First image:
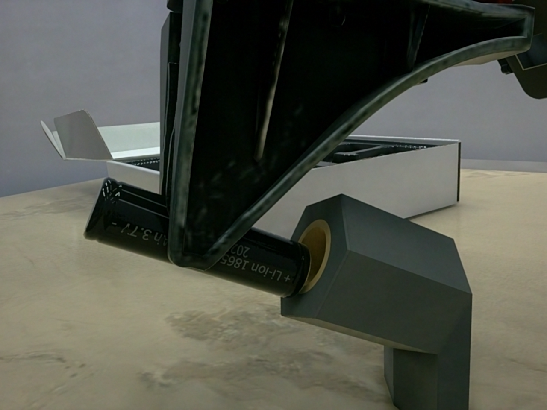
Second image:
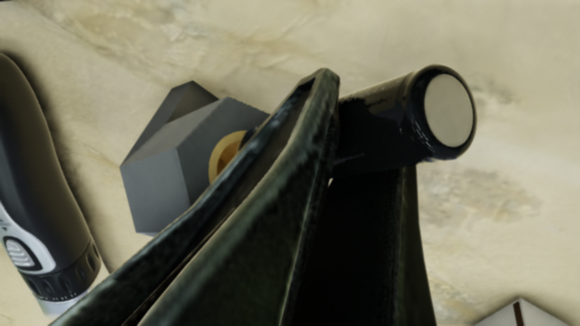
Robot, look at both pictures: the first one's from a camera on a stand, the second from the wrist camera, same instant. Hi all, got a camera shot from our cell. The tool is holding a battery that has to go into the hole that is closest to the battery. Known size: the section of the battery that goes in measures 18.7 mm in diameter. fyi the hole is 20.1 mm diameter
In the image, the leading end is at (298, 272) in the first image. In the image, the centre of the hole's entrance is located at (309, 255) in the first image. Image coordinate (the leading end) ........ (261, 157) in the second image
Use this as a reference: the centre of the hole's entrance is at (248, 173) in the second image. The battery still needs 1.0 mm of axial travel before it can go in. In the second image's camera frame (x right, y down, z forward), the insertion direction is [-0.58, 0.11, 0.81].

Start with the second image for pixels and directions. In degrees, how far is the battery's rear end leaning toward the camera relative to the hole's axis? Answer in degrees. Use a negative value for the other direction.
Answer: 1

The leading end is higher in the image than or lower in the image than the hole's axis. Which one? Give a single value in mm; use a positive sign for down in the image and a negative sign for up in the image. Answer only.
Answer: -3.7

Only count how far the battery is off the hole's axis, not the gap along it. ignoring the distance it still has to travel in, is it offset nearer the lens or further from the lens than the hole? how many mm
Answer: further from the lens, 5.1 mm

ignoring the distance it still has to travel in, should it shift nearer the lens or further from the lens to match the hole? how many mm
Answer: nearer the lens, 5.1 mm

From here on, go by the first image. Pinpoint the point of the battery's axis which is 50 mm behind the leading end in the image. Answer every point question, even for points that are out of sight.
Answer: (151, 223)

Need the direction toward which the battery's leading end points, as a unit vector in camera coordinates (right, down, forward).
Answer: [0.87, 0.33, 0.35]

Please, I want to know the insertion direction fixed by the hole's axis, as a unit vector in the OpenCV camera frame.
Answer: [0.88, 0.33, 0.34]

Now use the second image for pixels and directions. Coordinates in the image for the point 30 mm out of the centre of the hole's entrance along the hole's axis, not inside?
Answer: (311, 161)

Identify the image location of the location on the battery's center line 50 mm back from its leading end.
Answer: (385, 128)

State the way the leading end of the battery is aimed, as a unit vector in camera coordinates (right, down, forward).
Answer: [-0.57, 0.11, 0.82]

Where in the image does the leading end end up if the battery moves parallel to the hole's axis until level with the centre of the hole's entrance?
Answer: (260, 158)

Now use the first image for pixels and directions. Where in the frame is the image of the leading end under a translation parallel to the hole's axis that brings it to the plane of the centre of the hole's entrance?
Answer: (301, 273)
